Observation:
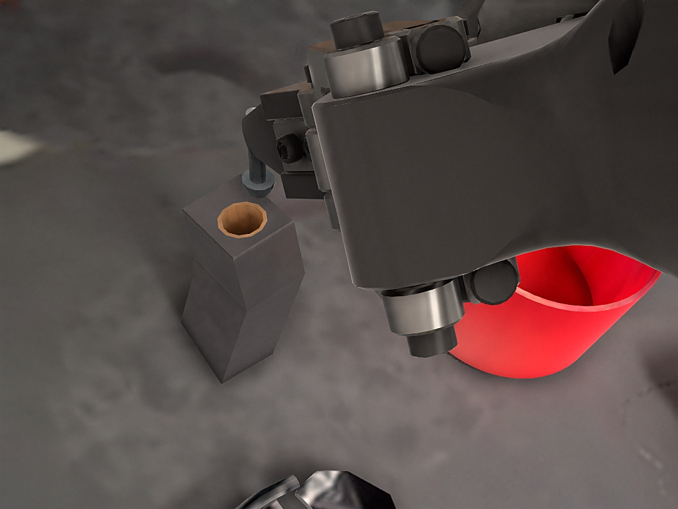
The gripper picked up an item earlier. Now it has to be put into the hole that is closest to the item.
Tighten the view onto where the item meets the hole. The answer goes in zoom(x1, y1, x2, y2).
zoom(200, 120, 350, 270)
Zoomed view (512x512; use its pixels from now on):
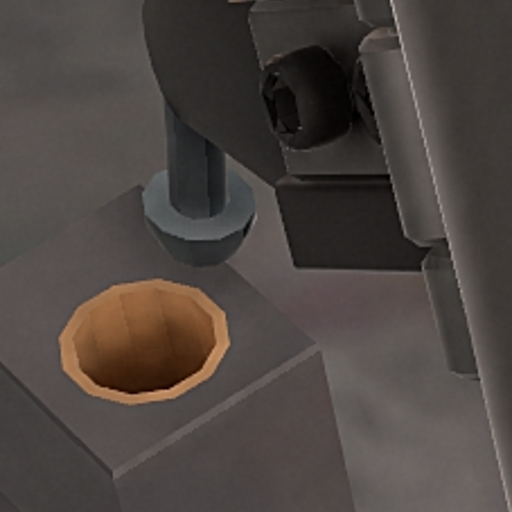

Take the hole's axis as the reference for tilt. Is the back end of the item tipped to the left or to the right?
right

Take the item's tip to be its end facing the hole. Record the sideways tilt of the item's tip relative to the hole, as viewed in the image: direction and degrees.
Left, 7°

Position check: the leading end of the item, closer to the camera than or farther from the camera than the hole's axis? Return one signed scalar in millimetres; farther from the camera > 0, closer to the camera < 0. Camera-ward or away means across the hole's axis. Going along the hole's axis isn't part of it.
1.4

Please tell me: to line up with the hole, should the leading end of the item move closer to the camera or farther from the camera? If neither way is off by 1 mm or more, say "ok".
Closer

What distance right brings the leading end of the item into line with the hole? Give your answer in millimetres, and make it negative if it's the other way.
-5.1

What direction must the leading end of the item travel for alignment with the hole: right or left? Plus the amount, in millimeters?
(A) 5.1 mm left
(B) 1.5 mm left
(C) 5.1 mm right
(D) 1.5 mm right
A
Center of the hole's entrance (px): (144, 341)
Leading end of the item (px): (201, 243)
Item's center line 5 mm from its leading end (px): (198, 187)
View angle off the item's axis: 46°
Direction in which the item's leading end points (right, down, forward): [0.00, 0.69, 0.73]
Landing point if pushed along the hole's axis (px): (216, 308)
